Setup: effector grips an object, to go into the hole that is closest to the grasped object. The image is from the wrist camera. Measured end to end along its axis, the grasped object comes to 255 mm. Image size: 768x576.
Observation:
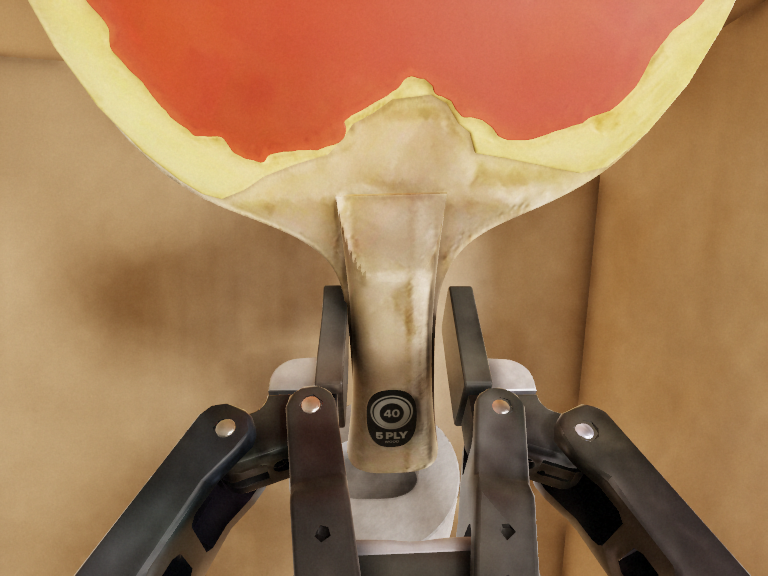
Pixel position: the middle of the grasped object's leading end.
(392, 447)

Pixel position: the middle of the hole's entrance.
(374, 467)

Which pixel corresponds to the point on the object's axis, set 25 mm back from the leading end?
(394, 399)

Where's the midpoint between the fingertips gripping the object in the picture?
(397, 306)

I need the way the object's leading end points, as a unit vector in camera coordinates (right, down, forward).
[-0.01, 0.83, 0.55]

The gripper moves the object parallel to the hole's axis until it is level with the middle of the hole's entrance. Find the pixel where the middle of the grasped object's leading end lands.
(392, 469)

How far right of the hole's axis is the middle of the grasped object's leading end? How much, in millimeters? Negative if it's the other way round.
7

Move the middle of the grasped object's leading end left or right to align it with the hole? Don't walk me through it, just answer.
left

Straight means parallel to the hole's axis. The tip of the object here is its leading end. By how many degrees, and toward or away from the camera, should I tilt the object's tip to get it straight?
4.9 degrees, away from the camera.

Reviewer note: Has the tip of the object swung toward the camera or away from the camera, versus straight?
The tip has swung 4.9° toward the camera.

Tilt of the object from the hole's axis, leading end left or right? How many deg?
0.5° left
